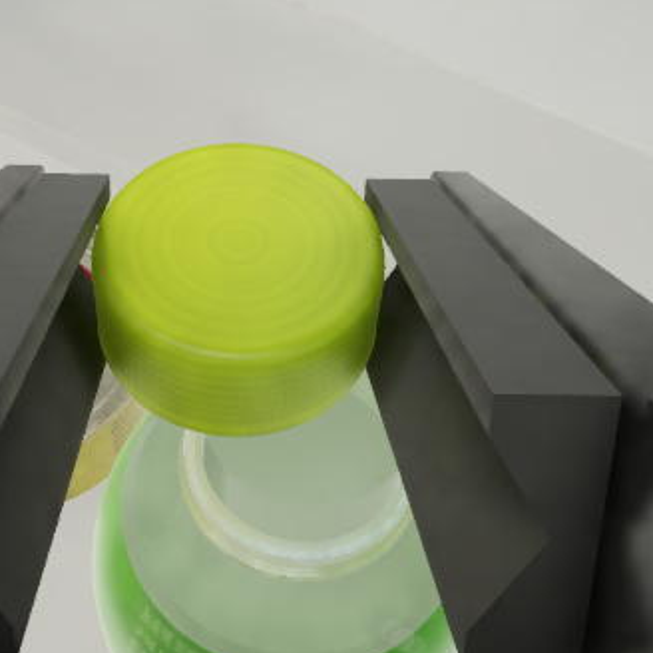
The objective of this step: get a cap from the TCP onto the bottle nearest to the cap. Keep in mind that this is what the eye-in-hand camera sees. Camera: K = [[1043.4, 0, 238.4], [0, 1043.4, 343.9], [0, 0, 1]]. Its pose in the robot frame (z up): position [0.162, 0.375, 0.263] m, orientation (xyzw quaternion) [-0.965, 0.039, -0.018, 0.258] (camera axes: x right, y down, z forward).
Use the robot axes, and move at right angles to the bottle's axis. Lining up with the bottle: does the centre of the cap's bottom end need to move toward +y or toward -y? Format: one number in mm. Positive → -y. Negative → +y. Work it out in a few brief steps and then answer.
Move to the right ≈ 9.1 mm, along [0.98, -0.18, 0.00]
Move further from the camera ≈ -4.3 mm, along [0.18, 0.98, 0.00]
y: 9.1 × -0.18 + -4.3 × 0.98 = -5.9 mm
Answer: 5.9
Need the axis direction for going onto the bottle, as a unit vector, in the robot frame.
[0.00, 0.00, -1.00]
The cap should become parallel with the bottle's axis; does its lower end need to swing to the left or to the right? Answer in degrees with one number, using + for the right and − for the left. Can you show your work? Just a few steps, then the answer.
Lower end at (237, 317)
10 mm back along its center line: (238, 259)
If it were straight, that would be at (238, 266)
The difference has a component of 0.9 px to the left
At about 9.76 px/mm, that's 0.9 / 9.76 = 0.1 mm
Its tail end leans asin(0.1 / 10) = 1° that way, so its lower end points to the right
Answer: -1
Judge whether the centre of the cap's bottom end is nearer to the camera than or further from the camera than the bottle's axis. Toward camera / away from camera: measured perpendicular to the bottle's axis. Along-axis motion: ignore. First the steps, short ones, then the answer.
Lower end at (237, 317), bottle at (309, 404)
Gap along the axis ≈ 10.9 mm
Pushed straight on, it lands at (235, 365)
Its miss has a component of 31.9 px further from the camera
Scale that way ≈ 7.48 px/mm
Offset = 31.9 / 7.48 = 4.3 mm
Answer: Further
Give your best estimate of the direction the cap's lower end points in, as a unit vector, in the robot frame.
[-0.01, -0.09, -1.00]
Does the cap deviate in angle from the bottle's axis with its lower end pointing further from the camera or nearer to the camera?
Nearer
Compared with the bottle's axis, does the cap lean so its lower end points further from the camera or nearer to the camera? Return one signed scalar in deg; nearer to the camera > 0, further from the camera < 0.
5
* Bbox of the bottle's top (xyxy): [200, 312, 418, 505]
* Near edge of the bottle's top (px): (302, 507)
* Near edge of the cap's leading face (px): (222, 437)
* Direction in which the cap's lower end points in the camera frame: [-0.01, 0.57, 0.82]
